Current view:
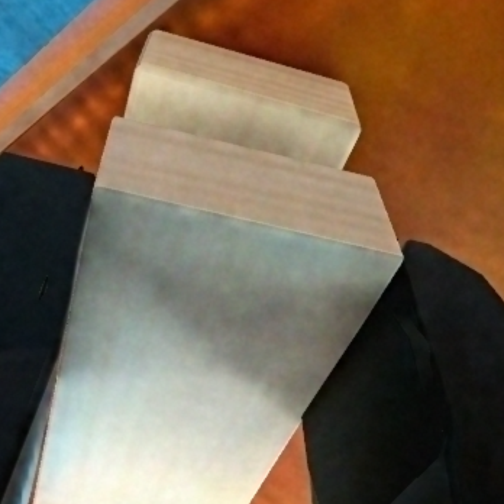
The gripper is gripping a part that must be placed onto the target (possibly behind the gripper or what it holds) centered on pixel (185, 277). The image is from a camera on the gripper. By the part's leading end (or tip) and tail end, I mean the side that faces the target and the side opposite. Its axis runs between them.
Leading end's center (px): [176, 338]
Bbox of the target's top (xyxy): [62, 60, 368, 420]
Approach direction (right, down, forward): [0.14, -0.63, 0.77]
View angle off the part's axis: 45°
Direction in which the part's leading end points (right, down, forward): [0.09, -0.65, 0.76]
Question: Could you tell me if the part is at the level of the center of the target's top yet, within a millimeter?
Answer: No
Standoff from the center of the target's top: 13.8 mm
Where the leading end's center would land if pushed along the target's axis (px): [184, 277]
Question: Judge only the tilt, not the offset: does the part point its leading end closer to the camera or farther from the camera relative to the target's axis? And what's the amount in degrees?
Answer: Closer, 1°
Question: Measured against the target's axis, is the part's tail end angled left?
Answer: No
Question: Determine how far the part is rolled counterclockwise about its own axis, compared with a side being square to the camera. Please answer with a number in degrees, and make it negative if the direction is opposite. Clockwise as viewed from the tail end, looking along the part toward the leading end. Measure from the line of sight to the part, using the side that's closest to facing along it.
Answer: -12
